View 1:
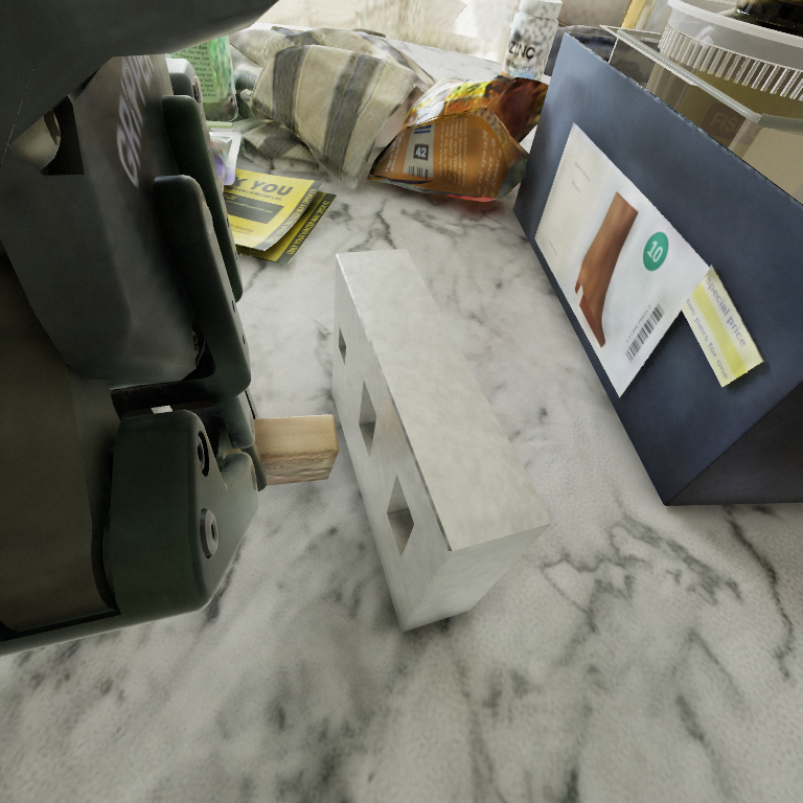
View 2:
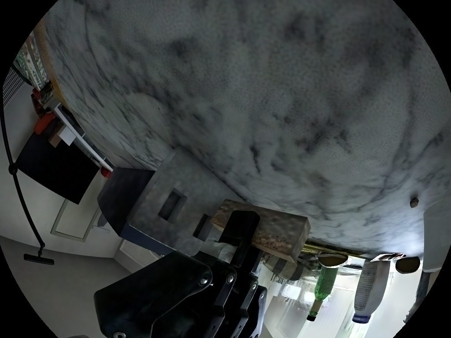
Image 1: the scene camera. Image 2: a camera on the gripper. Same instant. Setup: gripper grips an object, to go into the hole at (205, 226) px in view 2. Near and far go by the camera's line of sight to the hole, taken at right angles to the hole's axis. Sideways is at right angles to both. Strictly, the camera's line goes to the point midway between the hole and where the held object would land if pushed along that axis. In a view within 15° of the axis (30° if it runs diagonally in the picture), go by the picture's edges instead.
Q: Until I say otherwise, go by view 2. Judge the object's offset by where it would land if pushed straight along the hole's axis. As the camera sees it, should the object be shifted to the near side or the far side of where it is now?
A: the near side
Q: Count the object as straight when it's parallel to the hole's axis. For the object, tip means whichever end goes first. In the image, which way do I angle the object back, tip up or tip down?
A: Tip down
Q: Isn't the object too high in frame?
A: Yes
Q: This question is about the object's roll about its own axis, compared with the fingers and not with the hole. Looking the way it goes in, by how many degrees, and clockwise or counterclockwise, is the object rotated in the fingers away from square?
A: It's rotated 4° clockwise away from square.
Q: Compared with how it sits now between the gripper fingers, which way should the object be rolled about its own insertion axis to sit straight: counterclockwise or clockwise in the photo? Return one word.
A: counterclockwise
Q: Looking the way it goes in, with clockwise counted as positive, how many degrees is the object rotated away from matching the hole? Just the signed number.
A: +8
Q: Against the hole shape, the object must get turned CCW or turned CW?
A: CCW
